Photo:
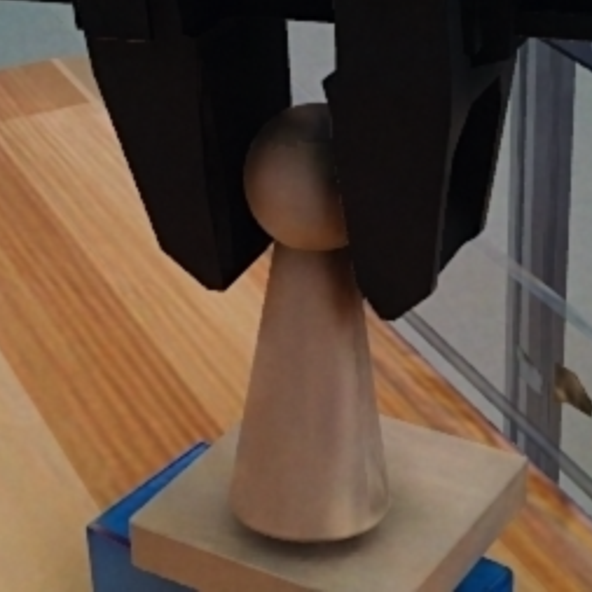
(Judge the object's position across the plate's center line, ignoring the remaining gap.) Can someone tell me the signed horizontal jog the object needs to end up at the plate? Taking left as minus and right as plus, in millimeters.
+3.4 mm
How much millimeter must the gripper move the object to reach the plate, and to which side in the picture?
3.4 mm to the right
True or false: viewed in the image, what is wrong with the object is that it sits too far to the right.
False
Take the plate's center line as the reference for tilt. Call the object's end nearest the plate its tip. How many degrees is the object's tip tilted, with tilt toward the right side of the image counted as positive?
-3°
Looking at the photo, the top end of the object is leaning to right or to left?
right
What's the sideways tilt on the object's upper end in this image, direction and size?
Right, 3°
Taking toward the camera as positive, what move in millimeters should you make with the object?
-7.3 mm
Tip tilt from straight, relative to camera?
7° toward the camera.
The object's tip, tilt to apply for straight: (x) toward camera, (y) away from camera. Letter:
y
